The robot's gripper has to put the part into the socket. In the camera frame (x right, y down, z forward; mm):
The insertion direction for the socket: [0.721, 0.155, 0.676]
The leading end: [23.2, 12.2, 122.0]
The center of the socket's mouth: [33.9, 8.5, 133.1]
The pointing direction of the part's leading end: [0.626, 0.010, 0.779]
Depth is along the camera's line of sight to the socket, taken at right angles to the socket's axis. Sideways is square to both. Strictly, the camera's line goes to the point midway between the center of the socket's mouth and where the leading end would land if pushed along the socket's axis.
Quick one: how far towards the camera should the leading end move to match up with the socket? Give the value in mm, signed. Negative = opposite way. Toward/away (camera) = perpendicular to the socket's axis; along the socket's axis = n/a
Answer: -1

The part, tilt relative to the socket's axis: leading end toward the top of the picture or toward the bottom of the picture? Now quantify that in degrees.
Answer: 8 degrees up

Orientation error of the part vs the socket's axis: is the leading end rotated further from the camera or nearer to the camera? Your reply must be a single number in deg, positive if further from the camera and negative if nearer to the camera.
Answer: 9

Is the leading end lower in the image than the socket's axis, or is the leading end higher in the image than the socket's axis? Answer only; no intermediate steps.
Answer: Lower
